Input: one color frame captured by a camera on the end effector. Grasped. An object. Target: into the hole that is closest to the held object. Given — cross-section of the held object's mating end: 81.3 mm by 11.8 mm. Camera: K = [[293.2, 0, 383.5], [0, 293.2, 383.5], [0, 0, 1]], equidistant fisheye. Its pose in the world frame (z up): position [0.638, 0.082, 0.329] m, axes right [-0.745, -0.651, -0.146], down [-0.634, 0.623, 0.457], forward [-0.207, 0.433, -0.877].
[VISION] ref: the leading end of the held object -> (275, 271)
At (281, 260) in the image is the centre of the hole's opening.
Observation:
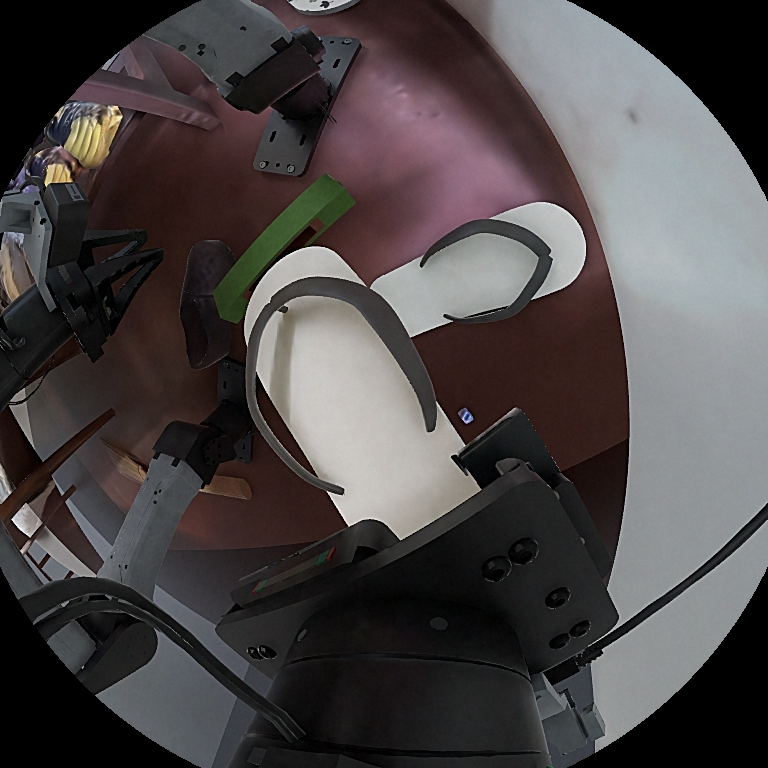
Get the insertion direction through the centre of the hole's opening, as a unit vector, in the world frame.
[0.83, 0.00, -0.56]

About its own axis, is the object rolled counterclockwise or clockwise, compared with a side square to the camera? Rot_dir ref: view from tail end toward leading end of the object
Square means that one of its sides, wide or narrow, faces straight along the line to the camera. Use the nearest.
counterclockwise

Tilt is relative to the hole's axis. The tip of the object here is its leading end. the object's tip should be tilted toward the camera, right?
yes

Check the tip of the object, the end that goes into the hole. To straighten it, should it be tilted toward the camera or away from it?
Toward the camera

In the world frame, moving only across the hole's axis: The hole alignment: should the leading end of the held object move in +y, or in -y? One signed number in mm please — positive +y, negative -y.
-6

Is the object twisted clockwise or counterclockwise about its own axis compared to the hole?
clockwise

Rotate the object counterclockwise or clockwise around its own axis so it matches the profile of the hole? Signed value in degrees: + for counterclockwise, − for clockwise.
4

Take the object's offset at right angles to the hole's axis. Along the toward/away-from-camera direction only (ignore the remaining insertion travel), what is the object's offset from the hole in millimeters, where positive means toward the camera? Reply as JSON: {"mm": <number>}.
{"mm": 3}

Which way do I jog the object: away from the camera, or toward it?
away

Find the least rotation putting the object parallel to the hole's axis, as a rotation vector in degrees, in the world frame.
[-1, -4, -2]
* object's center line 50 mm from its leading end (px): (293, 304)
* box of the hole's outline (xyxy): [247, 225, 317, 294]
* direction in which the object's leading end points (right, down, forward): [-0.53, -0.75, 0.40]
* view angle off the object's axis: 37 degrees
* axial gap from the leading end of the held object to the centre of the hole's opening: 11 mm
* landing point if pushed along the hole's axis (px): (271, 264)
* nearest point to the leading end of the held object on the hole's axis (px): (285, 267)
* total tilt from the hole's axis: 5 degrees
